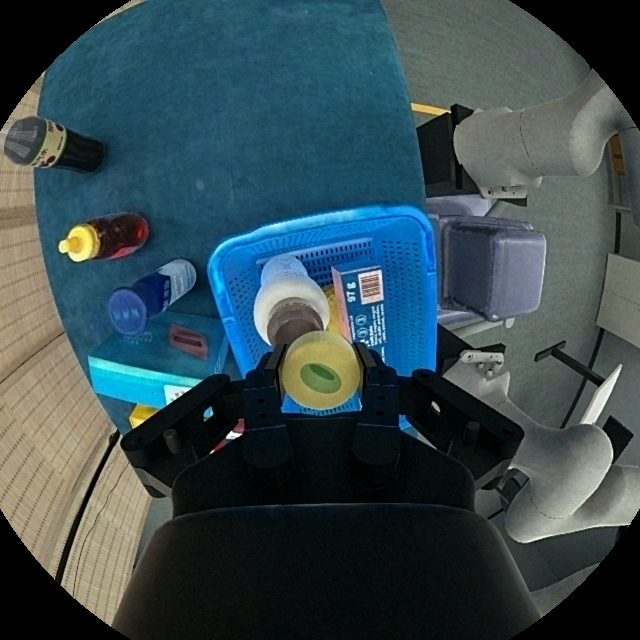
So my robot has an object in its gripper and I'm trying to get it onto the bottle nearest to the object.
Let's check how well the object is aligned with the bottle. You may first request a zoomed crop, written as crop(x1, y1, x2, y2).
crop(230, 300, 380, 450)
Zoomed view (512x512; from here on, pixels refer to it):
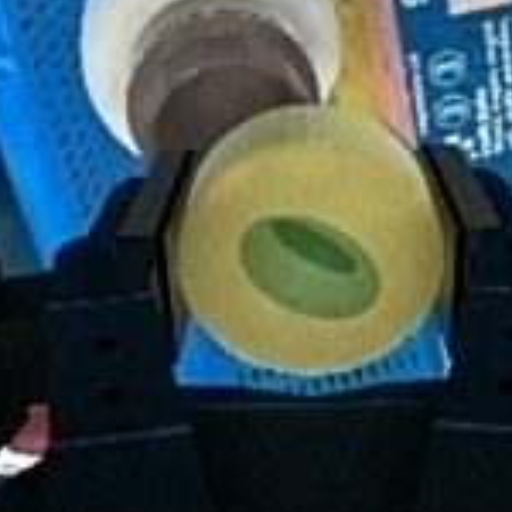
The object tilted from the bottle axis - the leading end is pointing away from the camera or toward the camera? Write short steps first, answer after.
If it were straight, the object would be seen about 32° from end-on
It's seen about 26° from end-on
Its back end leans 32 - 26 = 6° toward the camera, so its leading end points away from the camera
Answer: away
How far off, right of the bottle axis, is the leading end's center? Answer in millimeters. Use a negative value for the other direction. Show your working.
Leading end at (309, 216), bottle at (231, 138)
Gap along the axis ≈ 31.9 mm
Pushed straight on, it lands at (280, 135)
Its miss has a component of 48.1 px right
Scale that way ≈ 5.05 px/mm
Offset = 48.1 / 5.05 = 9.5 mm
Answer: 9.5
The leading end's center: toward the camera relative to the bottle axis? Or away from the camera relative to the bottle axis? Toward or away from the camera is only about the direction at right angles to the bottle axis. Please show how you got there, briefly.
Leading end at (309, 216), bottle at (231, 138)
Gap along the axis ≈ 31.9 mm
Pushed straight on, it lands at (280, 135)
Its miss has a component of 10.5 px away from the camera
Scale that way ≈ 4.53 px/mm
Offset = 10.5 / 4.53 = 2.3 mm
Answer: away
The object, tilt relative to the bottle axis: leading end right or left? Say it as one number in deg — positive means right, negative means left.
8
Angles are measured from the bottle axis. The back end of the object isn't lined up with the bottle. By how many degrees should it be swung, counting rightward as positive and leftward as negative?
+8°
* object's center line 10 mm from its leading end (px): (309, 244)
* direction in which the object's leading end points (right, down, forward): [-0.01, -0.28, 0.96]
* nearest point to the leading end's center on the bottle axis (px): (250, 221)
